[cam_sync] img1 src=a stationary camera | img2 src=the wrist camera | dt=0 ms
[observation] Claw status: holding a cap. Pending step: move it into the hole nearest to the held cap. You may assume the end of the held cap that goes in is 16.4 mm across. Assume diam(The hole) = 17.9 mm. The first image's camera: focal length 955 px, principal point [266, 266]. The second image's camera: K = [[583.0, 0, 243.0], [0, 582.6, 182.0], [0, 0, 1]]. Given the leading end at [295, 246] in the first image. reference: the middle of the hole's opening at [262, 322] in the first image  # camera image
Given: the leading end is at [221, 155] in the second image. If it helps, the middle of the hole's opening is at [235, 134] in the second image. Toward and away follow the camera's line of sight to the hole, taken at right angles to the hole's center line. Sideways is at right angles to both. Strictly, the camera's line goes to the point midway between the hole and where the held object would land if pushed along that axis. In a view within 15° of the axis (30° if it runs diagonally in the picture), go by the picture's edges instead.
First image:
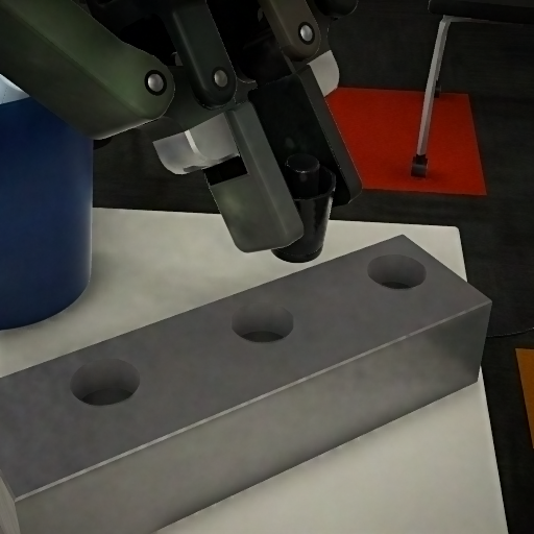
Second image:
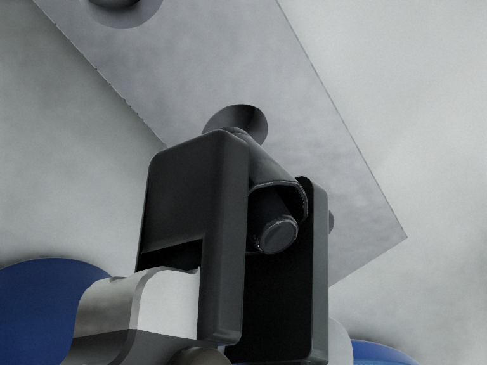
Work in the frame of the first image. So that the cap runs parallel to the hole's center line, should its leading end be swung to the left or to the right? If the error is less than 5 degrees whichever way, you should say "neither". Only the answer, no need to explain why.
neither

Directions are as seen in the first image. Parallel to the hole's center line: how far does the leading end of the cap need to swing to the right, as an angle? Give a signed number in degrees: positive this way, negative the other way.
2

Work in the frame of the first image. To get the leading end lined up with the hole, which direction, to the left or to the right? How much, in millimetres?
left, 8.7 mm

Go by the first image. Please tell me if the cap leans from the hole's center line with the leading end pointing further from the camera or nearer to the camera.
further

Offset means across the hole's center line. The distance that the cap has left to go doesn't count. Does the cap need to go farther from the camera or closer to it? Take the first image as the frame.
Closer to the camera, by 9.6 mm.

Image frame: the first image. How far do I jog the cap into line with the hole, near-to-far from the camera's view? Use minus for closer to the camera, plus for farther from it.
-9.6 mm

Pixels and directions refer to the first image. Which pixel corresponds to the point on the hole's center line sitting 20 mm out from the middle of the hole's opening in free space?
[263, 263]

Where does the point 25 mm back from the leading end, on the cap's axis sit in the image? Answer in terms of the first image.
[301, 171]

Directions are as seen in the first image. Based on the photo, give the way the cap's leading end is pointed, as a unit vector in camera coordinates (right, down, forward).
[-0.04, 0.76, 0.64]

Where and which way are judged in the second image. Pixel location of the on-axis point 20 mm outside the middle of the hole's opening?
[261, 182]

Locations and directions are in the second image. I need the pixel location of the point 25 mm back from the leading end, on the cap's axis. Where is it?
[270, 227]

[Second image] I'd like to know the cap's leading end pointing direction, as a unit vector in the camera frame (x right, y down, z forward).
[-0.39, -0.58, 0.72]

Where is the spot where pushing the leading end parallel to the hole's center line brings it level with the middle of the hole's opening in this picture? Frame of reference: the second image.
[199, 109]

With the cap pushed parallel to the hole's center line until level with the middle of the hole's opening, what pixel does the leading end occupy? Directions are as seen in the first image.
[293, 302]
